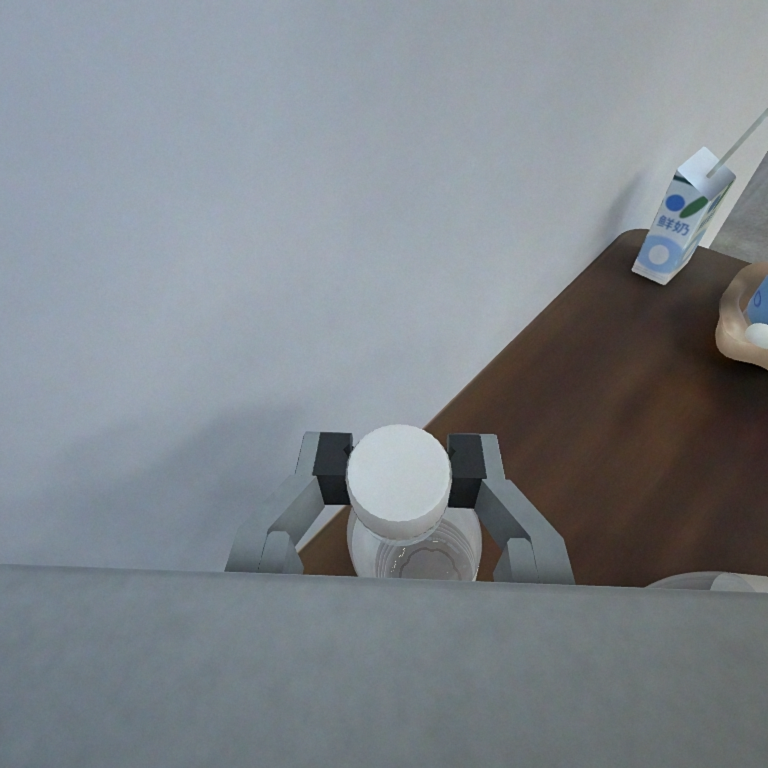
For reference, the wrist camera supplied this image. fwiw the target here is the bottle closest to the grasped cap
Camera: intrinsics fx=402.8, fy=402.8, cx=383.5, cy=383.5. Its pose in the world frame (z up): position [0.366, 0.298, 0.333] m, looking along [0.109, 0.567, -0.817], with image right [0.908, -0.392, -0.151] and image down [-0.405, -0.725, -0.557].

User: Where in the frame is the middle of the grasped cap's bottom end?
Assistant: (399, 490)
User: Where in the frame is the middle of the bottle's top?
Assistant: (400, 496)
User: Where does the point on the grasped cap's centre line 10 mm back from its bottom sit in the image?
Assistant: (398, 479)
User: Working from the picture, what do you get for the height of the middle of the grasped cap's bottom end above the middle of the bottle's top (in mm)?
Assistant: 18.3
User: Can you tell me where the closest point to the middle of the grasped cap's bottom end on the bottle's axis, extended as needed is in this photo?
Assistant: (393, 478)
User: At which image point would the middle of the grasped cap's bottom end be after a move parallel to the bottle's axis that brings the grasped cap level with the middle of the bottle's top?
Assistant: (405, 508)
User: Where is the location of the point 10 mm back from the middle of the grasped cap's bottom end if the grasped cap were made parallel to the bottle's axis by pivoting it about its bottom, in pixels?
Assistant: (395, 479)
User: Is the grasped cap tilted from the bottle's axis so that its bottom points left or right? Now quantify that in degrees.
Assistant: 6° left
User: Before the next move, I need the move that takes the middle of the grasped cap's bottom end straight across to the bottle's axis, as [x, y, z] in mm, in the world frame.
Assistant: [0.0, 4.6, 0.0]
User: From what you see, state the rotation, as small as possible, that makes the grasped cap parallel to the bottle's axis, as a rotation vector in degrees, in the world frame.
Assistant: [-3, -5, 0]
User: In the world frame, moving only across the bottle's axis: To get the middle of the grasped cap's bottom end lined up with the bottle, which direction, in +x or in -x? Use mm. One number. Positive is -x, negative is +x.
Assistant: 0.0
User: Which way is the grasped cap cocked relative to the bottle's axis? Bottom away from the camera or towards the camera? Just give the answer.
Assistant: away
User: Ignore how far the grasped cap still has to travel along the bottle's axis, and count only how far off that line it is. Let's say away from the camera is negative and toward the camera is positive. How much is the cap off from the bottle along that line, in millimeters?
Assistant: +4.5 mm
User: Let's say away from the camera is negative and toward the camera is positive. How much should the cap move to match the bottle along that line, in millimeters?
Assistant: -4.5 mm
